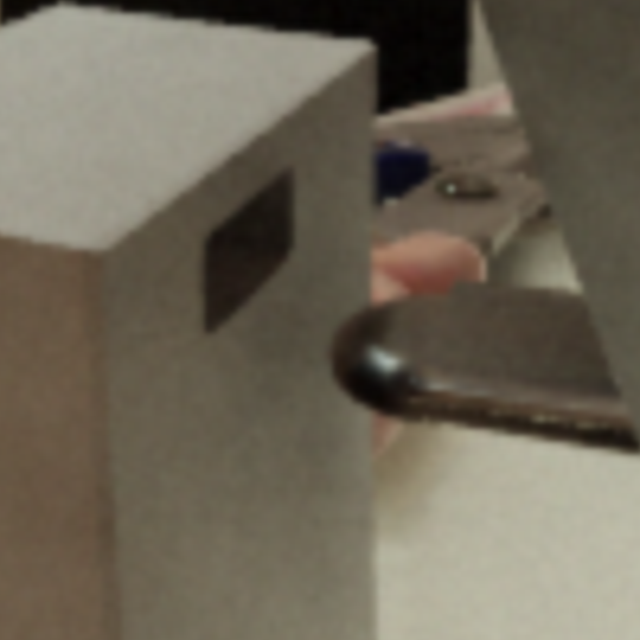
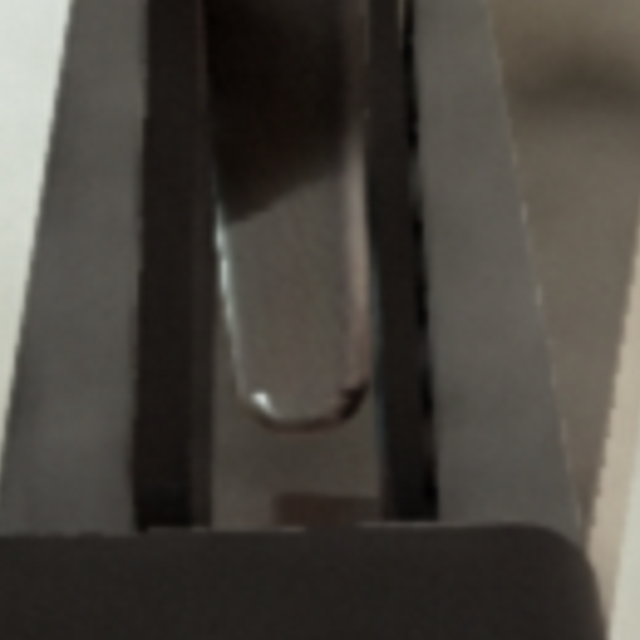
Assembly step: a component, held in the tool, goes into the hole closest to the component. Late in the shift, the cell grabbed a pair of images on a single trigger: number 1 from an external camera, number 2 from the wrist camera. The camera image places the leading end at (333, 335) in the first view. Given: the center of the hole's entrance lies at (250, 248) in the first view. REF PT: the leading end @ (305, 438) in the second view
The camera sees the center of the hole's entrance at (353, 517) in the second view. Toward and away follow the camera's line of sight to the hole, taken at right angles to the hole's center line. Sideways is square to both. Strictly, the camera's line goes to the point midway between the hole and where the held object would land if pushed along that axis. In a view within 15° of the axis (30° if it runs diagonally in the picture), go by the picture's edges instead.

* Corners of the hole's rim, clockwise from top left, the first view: (201, 240), (293, 162), (293, 255), (203, 345)
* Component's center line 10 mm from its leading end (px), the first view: (550, 366)
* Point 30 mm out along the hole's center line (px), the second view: (325, 143)
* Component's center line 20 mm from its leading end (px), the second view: (286, 193)
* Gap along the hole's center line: 2.5 mm
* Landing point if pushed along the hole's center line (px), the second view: (308, 466)
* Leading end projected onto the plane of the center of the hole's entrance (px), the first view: (280, 328)

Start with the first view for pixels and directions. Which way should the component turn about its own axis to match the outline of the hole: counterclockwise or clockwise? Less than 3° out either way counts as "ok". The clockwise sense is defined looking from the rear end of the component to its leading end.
Clockwise

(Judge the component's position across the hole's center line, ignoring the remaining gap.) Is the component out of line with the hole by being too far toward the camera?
No
